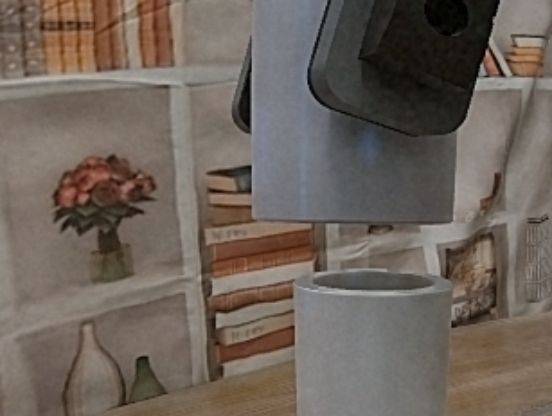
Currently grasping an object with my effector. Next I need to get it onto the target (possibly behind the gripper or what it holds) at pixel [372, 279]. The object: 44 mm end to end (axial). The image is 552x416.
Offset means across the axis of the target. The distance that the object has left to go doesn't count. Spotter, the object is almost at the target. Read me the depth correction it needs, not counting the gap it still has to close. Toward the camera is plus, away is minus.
+3.3 mm
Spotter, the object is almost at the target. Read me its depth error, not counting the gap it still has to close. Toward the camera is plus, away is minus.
-3.3 mm
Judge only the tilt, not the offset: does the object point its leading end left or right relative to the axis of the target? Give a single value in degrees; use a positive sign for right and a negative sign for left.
-1
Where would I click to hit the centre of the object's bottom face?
(352, 218)
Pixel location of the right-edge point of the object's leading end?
(452, 222)
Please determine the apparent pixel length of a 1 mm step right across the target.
5.9
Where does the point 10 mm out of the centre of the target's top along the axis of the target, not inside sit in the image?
(373, 221)
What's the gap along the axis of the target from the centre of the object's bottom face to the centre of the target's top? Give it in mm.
10.2 mm
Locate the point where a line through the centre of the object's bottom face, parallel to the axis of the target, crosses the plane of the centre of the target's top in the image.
(352, 276)
